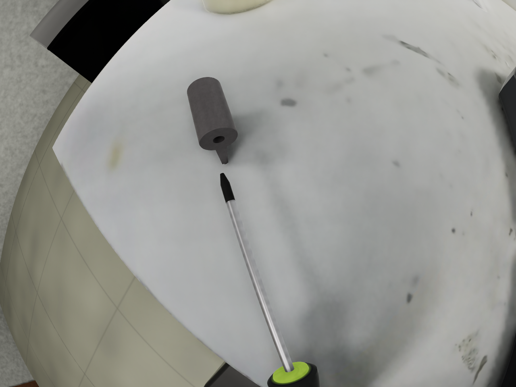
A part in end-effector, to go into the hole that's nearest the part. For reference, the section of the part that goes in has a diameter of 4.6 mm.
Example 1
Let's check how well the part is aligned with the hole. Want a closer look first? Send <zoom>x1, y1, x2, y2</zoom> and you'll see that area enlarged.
<zoom>150, 100, 290, 240</zoom>
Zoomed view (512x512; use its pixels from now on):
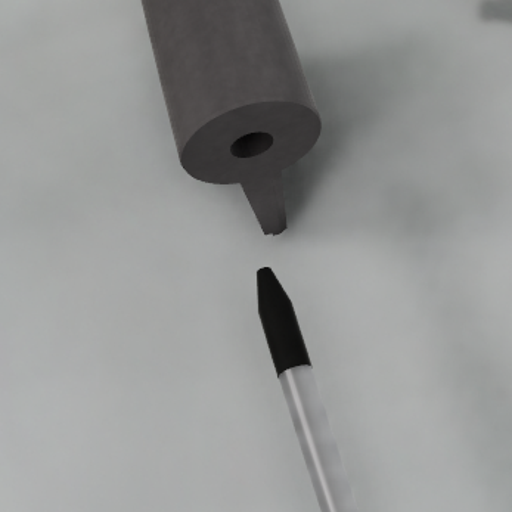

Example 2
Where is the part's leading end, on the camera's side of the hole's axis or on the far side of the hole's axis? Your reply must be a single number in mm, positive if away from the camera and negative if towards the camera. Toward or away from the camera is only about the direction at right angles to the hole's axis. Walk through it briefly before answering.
Leading end at [262, 267], hole at [251, 145]
Gap along the axis ≈ 21.4 mm
Pushed straight in, it lands at [223, 134]
Its miss has a component of 18.0 px towards the camera
Scale that way ≈ 3.62 px/mm
Offset = 18.0 / 3.62 = 5.0 mm
So: -5.0
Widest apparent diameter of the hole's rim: 45 px
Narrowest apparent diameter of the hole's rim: 23 px
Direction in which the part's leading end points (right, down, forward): [-0.32, -0.90, 0.28]
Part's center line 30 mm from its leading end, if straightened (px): [331, 486]
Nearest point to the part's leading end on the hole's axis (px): [291, 273]
